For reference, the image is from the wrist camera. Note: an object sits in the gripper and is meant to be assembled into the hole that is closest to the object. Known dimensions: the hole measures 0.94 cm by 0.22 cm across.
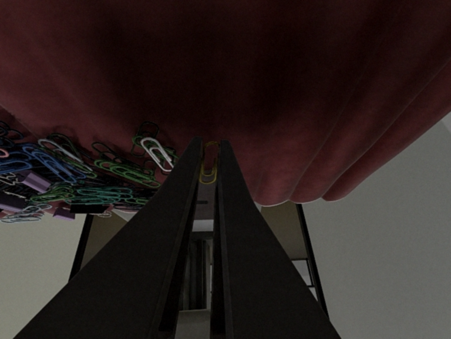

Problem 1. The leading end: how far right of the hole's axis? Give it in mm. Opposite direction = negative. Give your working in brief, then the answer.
Leading end at (207, 183), hole at (199, 202)
Gap along the axis ≈ 23.7 mm
Pushed straight in, it lands at (206, 202)
Its miss has a component of 6.3 px right
Scale that way ≈ 1.76 px/mm
Offset = 6.3 / 1.76 = 3.6 mm
=> 3.6
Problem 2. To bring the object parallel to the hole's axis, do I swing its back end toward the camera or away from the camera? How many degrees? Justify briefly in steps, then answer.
If it were straight, the object would be seen about 27° from end-on
It's seen about 32° from end-on
Its back end leans 32 - 27 = 5° away from the camera, so its leading end points toward the camera
=> toward, 5 deg
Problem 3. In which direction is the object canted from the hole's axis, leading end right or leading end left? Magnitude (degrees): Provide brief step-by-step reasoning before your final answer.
Leading end at (207, 183)
20 mm back along its center line: (209, 157)
If it were straight, that would be at (208, 160)
The difference has a component of 0.9 px right
At about 2.48 px/mm, that's 0.9 / 2.48 = 0.4 mm
Its back end leans asin(0.4 / 20) = 1° that way, so its leading end points left
=> left, 1 deg
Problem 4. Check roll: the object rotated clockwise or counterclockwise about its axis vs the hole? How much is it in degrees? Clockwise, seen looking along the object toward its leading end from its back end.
counterclockwise, 5 deg
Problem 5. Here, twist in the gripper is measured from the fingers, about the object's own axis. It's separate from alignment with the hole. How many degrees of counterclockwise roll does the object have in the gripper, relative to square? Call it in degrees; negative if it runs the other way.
10
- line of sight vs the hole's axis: 22 deg
